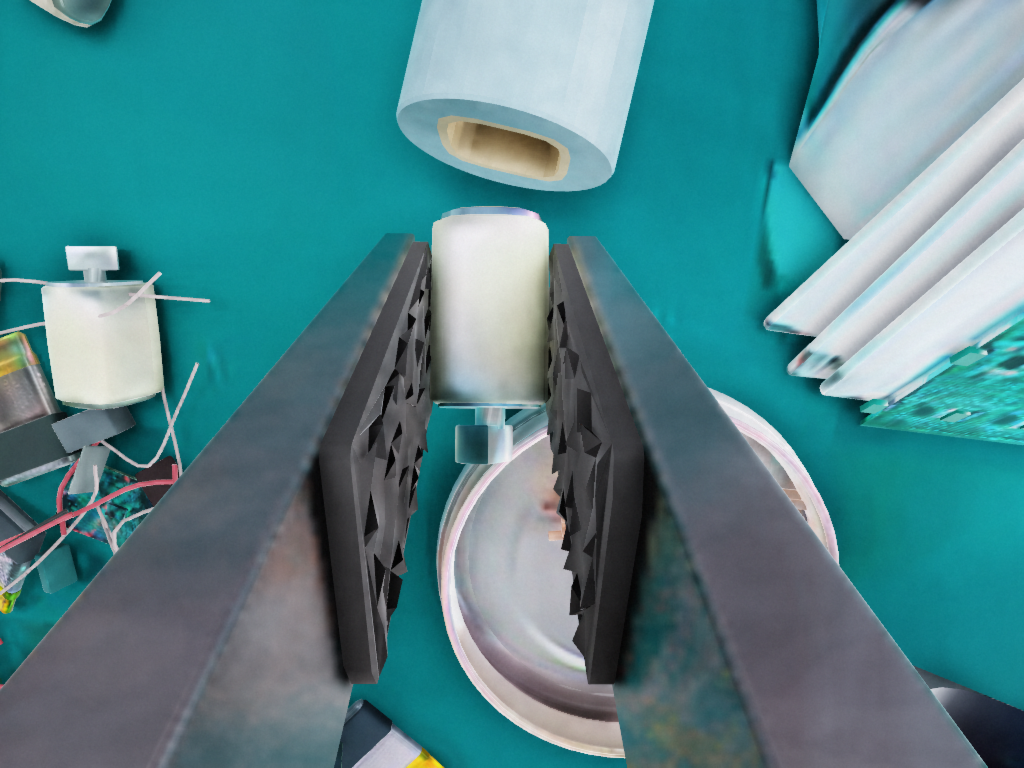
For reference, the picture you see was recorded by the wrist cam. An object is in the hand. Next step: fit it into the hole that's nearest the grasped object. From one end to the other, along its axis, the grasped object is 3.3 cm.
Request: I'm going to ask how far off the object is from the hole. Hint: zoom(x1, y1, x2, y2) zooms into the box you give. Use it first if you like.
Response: zoom(230, 30, 800, 600)
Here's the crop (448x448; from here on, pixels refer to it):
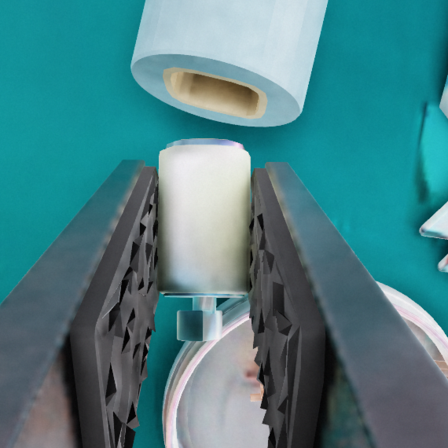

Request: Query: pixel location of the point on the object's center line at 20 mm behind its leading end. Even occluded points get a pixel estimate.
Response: (204, 264)

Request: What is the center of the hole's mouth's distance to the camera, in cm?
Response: 10.1 cm

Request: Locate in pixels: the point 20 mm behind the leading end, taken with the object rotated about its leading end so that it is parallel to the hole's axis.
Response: (179, 262)

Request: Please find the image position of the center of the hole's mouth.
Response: (216, 95)

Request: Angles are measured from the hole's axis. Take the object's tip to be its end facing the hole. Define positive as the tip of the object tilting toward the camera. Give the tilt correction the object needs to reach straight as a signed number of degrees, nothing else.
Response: 5

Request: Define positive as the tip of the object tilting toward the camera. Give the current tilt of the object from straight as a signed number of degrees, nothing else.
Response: -5

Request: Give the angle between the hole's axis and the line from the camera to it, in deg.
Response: 71

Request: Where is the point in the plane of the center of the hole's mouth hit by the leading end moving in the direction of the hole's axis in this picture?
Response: (221, 81)

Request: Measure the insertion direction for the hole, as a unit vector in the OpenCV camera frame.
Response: [0.23, -0.97, -0.01]

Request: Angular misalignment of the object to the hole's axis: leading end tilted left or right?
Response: Left

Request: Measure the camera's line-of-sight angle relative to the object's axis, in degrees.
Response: 72

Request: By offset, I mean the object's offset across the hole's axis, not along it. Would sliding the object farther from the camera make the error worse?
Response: No

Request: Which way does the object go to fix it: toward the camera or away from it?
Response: Away from the camera, 7.6 mm.

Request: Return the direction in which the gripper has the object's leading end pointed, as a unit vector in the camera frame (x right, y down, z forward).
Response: [0.01, -1.00, 0.06]

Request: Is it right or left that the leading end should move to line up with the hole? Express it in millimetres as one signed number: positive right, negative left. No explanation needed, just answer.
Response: -0.3

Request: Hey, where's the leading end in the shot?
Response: (205, 149)

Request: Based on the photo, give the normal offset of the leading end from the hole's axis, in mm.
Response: 7.6
